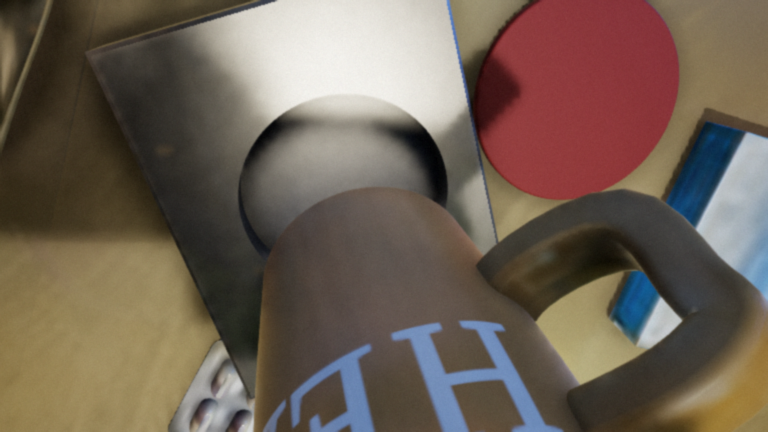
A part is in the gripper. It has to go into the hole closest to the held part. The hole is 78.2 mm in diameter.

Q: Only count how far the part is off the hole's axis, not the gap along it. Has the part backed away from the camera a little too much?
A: Yes
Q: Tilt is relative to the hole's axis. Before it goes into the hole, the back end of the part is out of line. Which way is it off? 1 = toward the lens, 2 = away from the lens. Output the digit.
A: 2
